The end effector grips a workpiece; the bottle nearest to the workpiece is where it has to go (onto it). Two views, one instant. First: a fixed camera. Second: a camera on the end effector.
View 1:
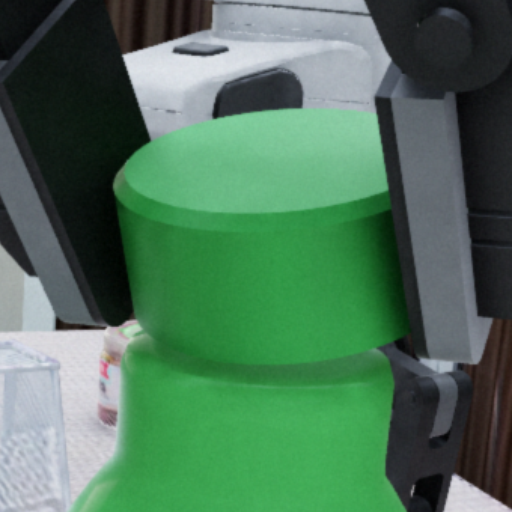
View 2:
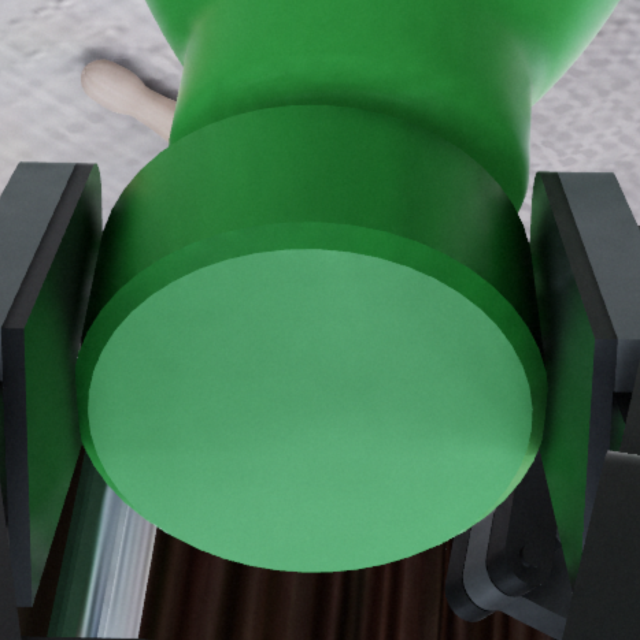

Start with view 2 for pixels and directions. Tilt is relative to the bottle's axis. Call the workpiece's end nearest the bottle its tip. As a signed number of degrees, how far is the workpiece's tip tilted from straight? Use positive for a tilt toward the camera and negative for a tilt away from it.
-16°

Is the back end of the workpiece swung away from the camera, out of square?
No

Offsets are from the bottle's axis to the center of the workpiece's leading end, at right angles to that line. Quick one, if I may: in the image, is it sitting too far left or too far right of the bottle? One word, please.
left

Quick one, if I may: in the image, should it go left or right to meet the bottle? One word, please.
right

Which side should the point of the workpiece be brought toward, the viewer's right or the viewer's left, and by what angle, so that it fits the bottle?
The viewer's right, 3°

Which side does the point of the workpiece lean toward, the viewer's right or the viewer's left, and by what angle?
The viewer's left, 3°

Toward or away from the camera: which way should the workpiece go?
Toward the camera
